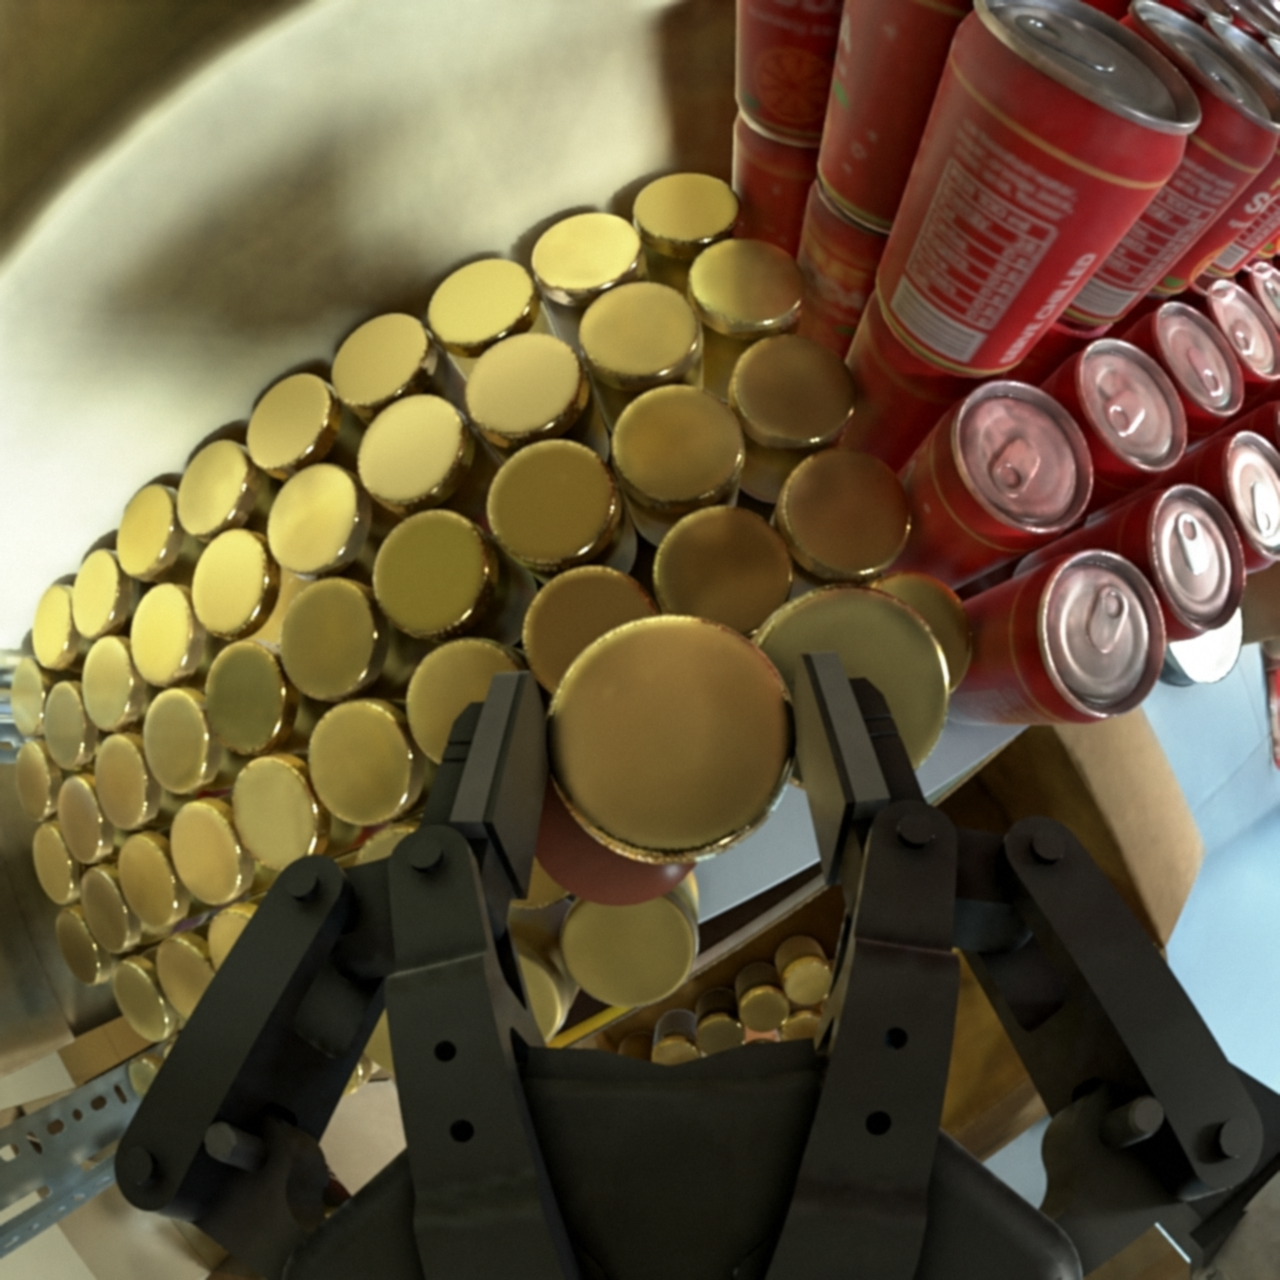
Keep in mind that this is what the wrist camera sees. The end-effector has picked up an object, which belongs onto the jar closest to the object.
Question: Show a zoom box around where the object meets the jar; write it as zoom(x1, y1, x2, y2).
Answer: zoom(440, 520, 950, 1030)
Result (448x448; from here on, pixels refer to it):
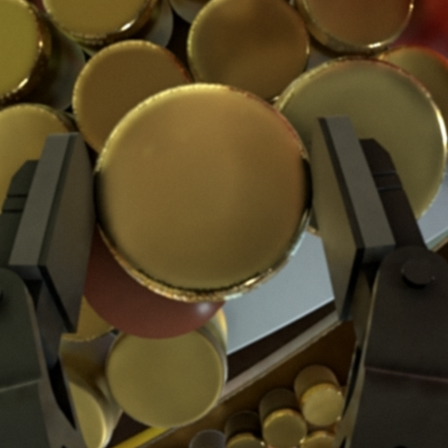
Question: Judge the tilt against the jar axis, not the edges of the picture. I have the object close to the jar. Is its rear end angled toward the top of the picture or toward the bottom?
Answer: Top
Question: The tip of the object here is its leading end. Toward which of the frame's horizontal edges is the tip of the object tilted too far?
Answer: Toward the bottom edge
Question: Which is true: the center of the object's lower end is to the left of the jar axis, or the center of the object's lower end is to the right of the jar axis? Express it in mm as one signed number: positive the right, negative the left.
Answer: 13.6
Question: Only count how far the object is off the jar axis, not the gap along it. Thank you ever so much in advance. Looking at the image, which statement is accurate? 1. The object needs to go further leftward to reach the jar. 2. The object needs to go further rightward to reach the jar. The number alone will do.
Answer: 1
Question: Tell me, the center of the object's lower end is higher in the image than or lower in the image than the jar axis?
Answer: Higher
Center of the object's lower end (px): (203, 194)
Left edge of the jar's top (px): (72, 258)
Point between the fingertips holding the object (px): (200, 169)
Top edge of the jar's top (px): (153, 178)
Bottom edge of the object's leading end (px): (201, 302)
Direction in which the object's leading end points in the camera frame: [0.09, 0.39, 0.92]
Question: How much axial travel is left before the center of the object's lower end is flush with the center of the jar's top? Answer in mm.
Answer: Unclear from nearly end-on: about 0 to 14 mm. A side view would help.
